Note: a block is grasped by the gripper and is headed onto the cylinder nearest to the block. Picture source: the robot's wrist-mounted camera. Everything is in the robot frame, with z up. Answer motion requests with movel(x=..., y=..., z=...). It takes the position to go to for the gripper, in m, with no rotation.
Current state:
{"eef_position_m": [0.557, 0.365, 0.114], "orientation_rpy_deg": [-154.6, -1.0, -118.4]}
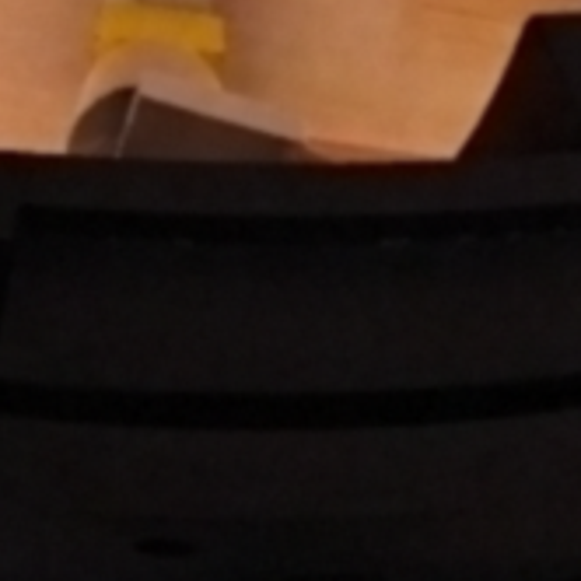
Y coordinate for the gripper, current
0.365

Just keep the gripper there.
movel(x=0.557, y=0.365, z=0.114)

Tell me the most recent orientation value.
[-154.6, -1.0, -118.4]
